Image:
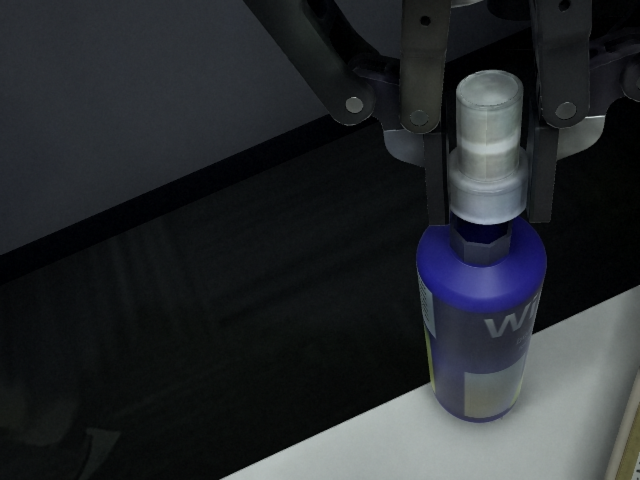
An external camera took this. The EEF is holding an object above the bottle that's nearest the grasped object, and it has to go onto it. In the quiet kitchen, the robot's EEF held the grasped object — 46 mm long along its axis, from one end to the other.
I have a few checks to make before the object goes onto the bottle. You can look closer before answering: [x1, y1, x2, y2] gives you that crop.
[370, 80, 590, 300]
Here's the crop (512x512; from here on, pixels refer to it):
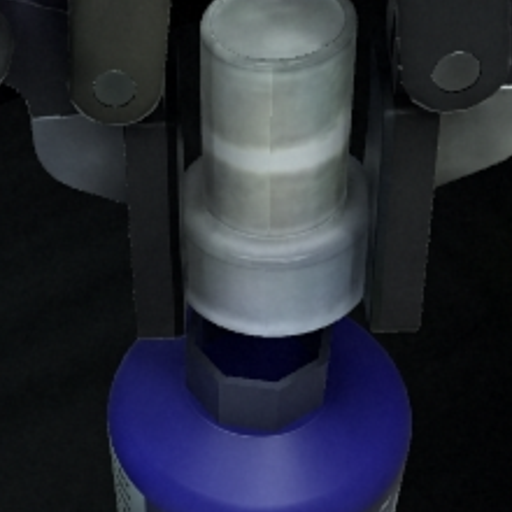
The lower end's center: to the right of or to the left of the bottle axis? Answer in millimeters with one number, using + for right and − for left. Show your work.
Lower end at [271, 266], bottle at [259, 330]
Gap along the axis ≈ 12.7 mm
Pushed straight on, it lands at [268, 317]
Its miss has a component of 8.1 px right
Scale that way ≈ 6.51 px/mm
Offset = 8.1 / 6.51 = 1.2 mm
So: +1.2
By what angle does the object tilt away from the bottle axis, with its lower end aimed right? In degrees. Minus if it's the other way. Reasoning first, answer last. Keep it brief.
Lower end at [271, 266]
30 mm back along its center line: [275, 112]
If it were straight, that would be at [280, 123]
The difference has a component of 6.0 px left
At about 7.72 px/mm, that's 6.0 / 7.72 = 0.8 mm
Its rear end leans asin(0.8 / 30) = 2° that way, so its lower end points right
So: +2
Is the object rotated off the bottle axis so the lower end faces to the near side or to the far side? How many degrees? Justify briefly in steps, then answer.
If it were straight, the object would be seen about 40° from end-on
It's seen about 44° from end-on
Its rear end leans 44 - 40 = 4° to the far side, so its lower end points to the near side
So: 4 degrees to the near side
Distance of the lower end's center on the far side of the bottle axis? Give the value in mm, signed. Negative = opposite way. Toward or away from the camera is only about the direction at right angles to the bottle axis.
+2.7
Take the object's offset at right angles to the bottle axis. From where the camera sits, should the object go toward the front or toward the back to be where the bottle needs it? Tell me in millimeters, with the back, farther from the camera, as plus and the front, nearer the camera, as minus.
-2.7 mm
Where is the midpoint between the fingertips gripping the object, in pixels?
[272, 290]
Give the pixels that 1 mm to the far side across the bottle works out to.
5.0
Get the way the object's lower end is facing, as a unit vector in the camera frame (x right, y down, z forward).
[0.20, 0.64, 0.74]
